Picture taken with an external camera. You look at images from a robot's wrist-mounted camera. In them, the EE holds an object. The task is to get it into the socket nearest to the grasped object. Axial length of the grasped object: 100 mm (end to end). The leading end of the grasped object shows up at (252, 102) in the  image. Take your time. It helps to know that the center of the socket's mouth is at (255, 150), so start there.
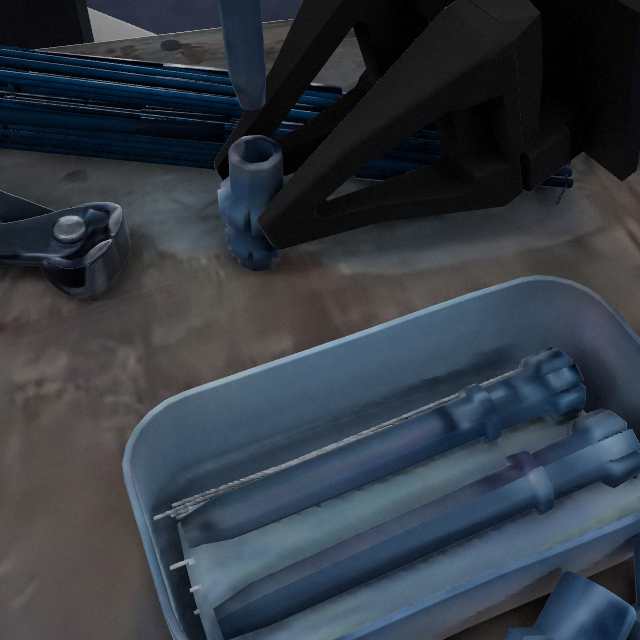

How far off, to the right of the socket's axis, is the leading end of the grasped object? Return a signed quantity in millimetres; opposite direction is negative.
0
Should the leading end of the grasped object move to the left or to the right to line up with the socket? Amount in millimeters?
0 mm
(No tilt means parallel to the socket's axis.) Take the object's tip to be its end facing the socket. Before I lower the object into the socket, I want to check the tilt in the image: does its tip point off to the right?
Yes
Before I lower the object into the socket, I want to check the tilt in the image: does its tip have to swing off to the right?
No
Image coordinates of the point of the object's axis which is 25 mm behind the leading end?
(242, 11)
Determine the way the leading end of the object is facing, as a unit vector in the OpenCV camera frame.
[0.02, 0.62, 0.78]
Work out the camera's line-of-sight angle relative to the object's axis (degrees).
55 degrees
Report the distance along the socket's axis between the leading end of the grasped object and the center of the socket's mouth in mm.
16 mm
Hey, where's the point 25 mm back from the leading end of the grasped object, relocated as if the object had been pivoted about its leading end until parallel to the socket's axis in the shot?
(249, 11)
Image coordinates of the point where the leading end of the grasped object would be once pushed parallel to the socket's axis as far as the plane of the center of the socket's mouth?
(253, 150)
